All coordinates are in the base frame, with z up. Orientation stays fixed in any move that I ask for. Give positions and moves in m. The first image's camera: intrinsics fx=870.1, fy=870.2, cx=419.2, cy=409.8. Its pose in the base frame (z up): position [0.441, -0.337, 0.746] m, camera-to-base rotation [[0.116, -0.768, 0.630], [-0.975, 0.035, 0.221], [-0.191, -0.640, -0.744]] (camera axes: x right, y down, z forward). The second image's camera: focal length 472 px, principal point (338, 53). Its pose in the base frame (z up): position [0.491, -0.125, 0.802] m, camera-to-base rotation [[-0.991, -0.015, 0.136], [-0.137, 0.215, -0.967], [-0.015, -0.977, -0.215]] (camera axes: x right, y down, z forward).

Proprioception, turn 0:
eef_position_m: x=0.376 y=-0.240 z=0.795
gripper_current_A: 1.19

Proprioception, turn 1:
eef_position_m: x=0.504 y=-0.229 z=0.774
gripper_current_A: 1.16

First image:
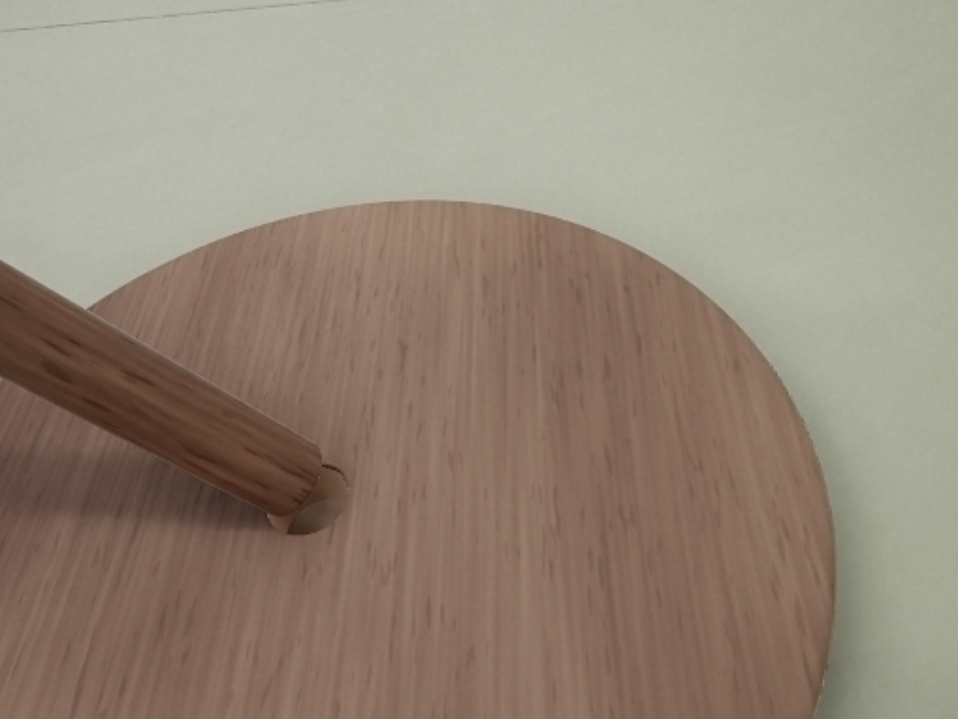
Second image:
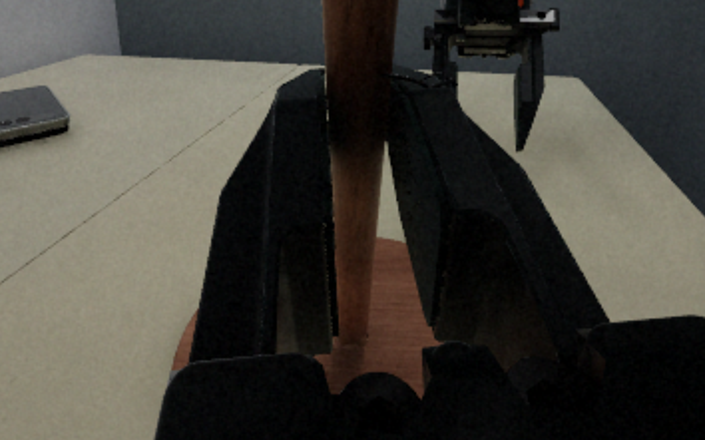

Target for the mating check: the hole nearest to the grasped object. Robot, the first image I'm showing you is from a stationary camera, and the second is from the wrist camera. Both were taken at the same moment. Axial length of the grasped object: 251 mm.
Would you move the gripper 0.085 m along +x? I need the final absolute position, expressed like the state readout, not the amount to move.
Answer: x=0.589 y=-0.229 z=0.774
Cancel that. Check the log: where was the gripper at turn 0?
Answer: x=0.376 y=-0.240 z=0.795
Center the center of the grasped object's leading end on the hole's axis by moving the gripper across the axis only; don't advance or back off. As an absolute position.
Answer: x=0.505 y=-0.229 z=0.774
